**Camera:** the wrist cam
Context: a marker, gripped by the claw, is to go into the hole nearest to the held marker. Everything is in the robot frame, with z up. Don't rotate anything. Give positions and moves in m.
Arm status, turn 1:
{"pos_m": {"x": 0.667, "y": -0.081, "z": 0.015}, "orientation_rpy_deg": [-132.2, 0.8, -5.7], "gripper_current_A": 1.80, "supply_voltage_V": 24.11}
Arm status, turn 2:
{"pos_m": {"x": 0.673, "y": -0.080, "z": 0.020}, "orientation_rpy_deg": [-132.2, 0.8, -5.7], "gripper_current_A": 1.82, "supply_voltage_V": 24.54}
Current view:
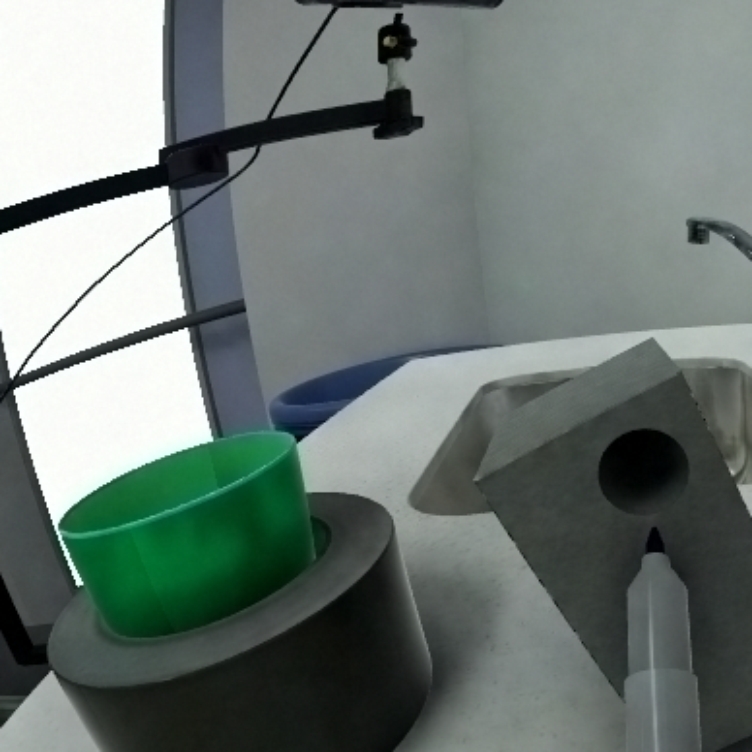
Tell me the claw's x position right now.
0.673 m

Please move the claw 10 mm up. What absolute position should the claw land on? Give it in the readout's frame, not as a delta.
{"x": 0.673, "y": -0.080, "z": 0.030}
